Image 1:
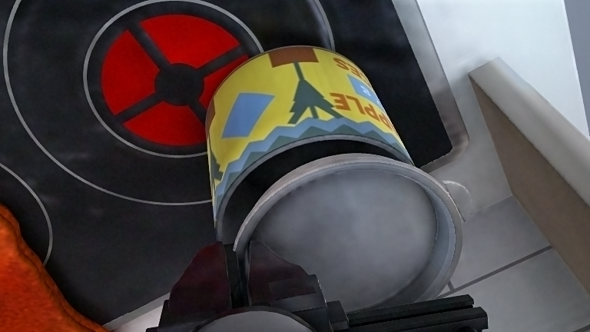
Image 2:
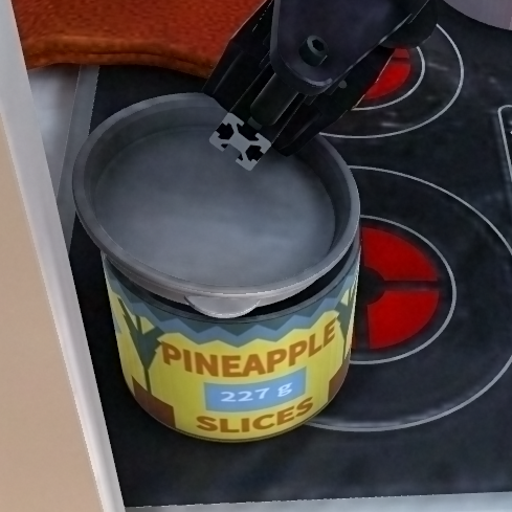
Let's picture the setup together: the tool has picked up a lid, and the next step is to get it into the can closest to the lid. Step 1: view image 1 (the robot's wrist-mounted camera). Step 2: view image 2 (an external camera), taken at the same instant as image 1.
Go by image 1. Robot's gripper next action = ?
Swing the lid's tail end 7 deg further from the camera, pivoting on its leading end. Move the lid 4 mm to the left and 2 mm nearer to the camera. Then slide it straight in.
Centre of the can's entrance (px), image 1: (322, 220)
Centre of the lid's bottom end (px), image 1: (342, 239)
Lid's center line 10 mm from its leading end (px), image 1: (350, 262)
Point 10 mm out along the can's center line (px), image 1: (329, 245)
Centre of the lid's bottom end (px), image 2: (219, 214)
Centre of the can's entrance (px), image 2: (234, 225)
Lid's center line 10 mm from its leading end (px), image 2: (223, 185)
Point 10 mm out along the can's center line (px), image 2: (233, 196)
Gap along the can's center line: 7 mm
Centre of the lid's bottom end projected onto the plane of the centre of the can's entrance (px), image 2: (220, 234)
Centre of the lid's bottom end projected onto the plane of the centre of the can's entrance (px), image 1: (336, 222)
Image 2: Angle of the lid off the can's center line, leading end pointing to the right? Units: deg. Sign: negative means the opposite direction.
-7
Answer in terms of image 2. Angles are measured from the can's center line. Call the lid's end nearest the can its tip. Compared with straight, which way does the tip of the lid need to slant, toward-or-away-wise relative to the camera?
Toward the camera
